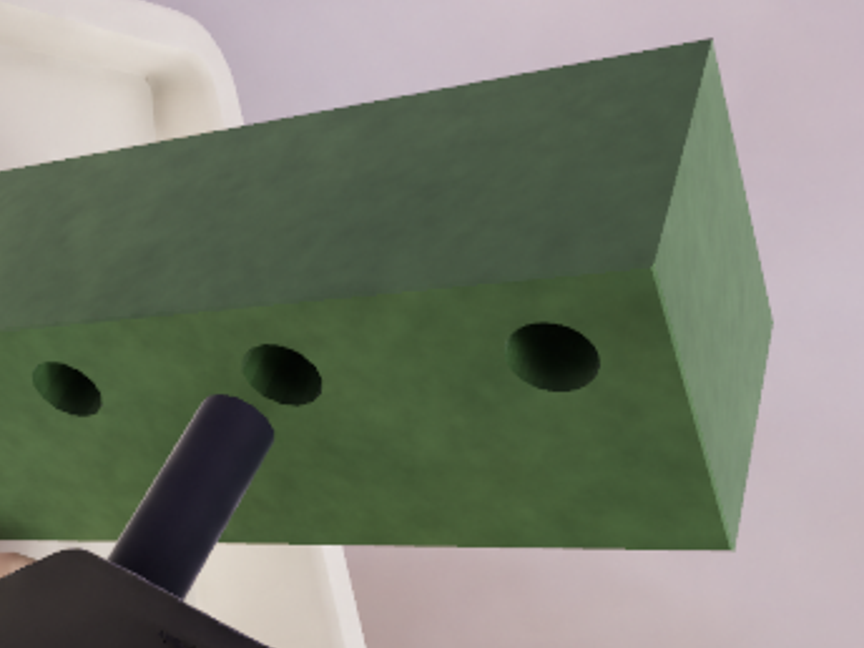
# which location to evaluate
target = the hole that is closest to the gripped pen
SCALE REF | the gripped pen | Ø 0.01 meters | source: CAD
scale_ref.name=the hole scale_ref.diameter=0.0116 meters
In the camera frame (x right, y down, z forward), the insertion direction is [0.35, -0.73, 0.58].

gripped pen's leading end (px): [237, 422]
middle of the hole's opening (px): [281, 375]
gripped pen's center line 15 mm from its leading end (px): [181, 517]
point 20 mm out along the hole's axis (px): [229, 486]
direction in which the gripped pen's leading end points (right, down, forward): [0.43, -0.75, 0.50]
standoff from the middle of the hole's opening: 17.1 mm
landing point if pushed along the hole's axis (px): [284, 327]
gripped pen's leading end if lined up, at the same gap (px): [237, 469]
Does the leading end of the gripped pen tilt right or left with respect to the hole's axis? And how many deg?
4° right
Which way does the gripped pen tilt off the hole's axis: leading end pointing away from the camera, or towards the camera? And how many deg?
5° towards
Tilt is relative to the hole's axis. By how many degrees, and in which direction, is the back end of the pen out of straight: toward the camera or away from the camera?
5°, away from the camera
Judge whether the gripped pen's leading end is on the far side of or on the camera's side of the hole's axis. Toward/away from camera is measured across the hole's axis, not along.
camera's side
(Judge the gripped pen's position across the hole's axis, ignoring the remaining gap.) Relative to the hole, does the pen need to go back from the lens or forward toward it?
Back from the lens, 8.9 mm.
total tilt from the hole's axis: 7°
